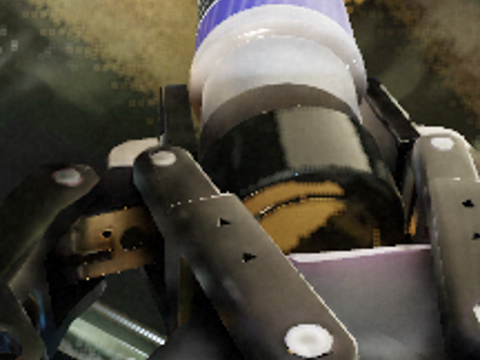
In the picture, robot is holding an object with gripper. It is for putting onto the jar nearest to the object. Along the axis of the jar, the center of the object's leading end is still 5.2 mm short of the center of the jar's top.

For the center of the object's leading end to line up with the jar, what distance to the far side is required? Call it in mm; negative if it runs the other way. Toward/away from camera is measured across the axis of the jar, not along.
-6.4

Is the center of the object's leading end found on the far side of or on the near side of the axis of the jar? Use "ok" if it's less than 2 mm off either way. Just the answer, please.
Far side

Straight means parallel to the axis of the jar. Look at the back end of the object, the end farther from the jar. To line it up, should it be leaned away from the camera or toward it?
Away

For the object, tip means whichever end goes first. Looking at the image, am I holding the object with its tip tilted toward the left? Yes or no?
Yes

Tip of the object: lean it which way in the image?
Right
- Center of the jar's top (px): (282, 149)
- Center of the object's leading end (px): (289, 184)
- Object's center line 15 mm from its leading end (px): (301, 231)
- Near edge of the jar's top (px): (276, 83)
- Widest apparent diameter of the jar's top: 166 px
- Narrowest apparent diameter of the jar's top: 119 px
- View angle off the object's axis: 44 degrees
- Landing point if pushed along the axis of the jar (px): (288, 168)
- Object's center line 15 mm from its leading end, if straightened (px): (292, 236)
